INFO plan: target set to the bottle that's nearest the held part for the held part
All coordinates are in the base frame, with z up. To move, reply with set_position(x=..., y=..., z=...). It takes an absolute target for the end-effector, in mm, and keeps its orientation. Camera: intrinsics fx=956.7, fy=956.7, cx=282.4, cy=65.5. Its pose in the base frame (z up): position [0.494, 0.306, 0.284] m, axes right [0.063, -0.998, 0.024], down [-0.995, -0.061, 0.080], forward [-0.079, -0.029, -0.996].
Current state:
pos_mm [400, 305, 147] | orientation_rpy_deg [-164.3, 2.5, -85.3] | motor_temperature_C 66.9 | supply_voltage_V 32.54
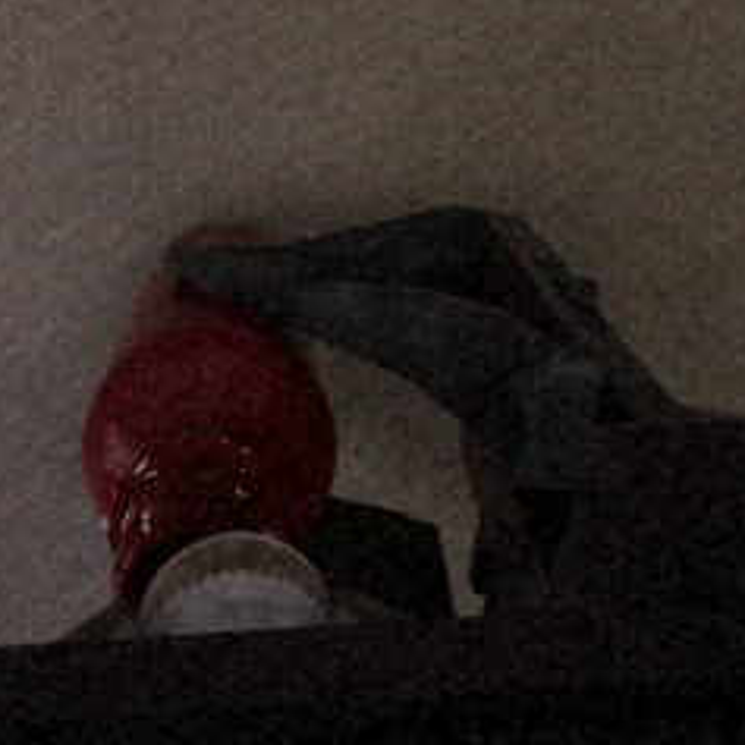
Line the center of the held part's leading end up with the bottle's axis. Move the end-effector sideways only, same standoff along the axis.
set_position(x=402, y=312, z=147)
